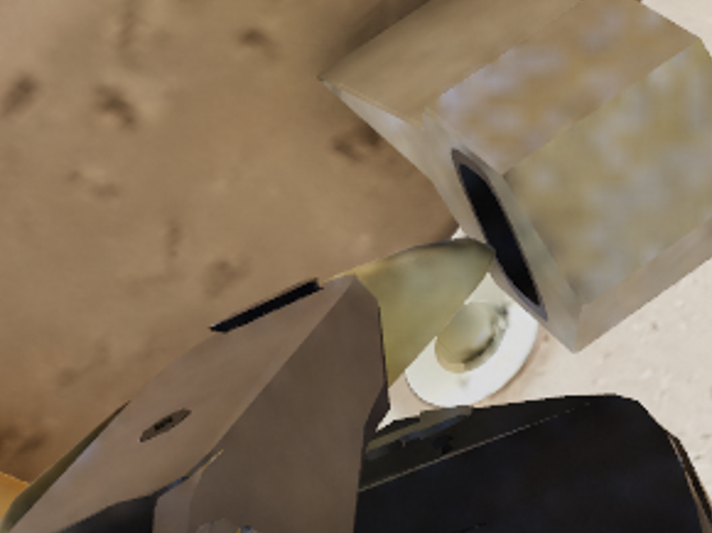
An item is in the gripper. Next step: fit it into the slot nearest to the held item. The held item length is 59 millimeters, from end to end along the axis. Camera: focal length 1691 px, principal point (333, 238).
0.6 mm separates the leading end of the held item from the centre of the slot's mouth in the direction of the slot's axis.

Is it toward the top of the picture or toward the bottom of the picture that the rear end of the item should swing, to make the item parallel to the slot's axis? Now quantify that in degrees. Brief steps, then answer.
Leading end at (491, 244)
10 mm back along its center line: (409, 299)
If it were straight, that would be at (410, 300)
The difference has a component of 1.0 px toward the top of the picture
At about 10.1 px/mm, that's 1.0 / 10.1 = 0.1 mm
Its rear end leans asin(0.1 / 10) = 1° that way, so its leading end points toward the bottom of the picture
So: Down, 1°

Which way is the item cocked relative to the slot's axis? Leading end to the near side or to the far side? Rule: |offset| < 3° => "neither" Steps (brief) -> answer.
If it were straight, the item would be seen about 77° from end-on
It's seen about 77° from end-on
Its rear end leans 77 - 77 = 0°
So: neither

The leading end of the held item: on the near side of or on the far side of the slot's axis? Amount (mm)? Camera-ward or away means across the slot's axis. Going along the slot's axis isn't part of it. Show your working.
Leading end at (491, 244), slot at (498, 234)
Gap along the axis ≈ 0.6 mm
Pushed straight in, it lands at (496, 241)
Its miss has a component of 5.6 px to the far side
Scale that way ≈ 2.39 px/mm
Offset = 5.6 / 2.39 = 2.3 mm
So: Far side, 2.3 mm
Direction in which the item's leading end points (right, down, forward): [0.82, -0.55, 0.15]
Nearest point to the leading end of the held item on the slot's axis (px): (493, 237)
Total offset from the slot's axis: 2.4 mm
